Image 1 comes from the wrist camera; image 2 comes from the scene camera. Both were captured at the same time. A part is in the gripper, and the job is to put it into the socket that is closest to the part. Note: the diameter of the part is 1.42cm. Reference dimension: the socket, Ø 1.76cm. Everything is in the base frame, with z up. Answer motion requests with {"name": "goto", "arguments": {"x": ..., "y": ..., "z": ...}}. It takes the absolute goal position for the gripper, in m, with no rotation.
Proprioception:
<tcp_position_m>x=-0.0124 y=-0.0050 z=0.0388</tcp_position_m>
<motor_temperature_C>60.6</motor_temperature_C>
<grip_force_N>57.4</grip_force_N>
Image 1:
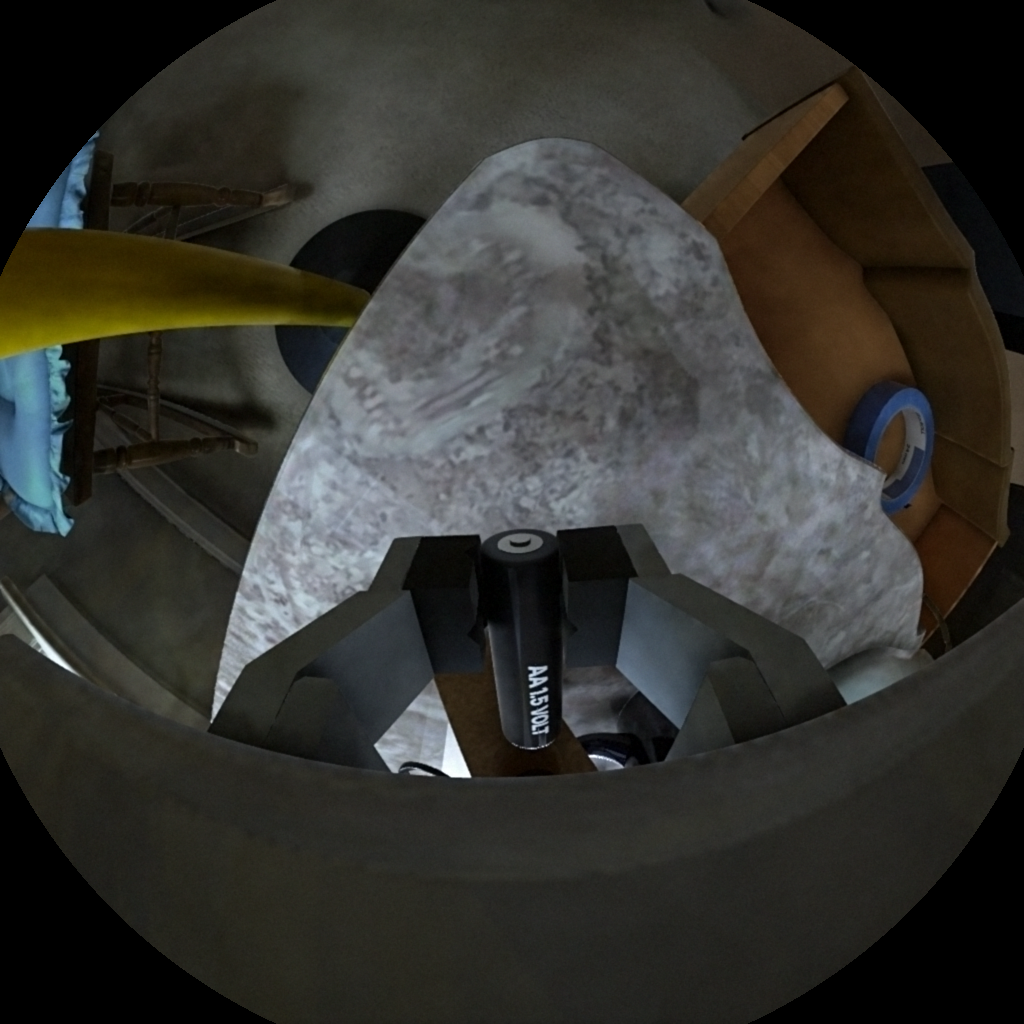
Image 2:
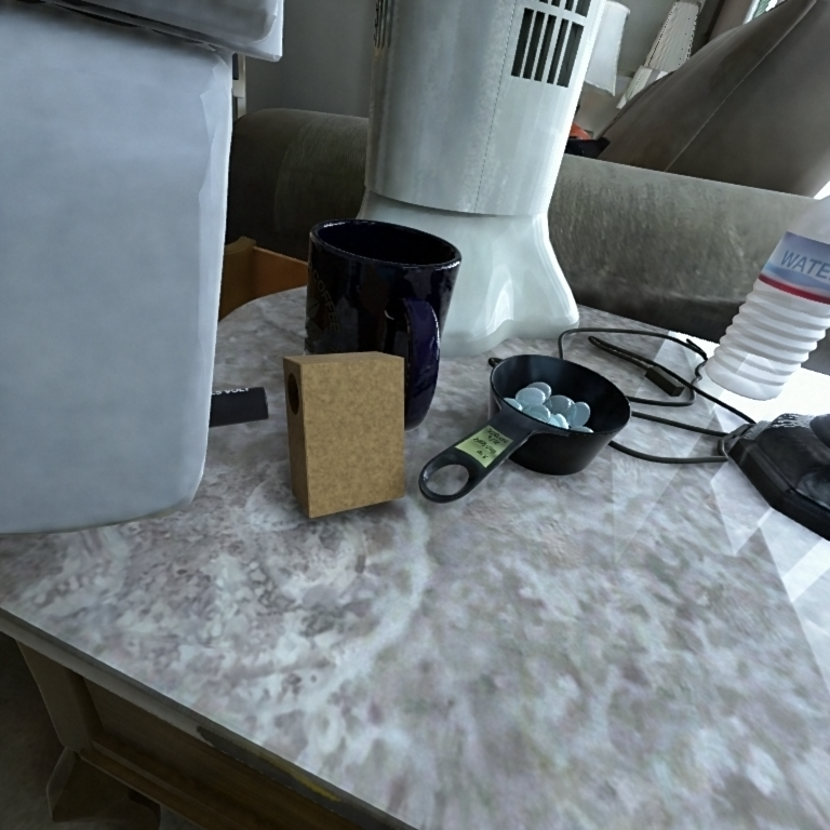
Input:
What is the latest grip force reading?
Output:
57.4 N
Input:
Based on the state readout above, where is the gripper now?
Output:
x=-0.0124 y=-0.0050 z=0.0388
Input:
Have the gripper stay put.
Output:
{"name": "goto", "arguments": {"x": -0.0124, "y": -0.0050, "z": 0.0388}}
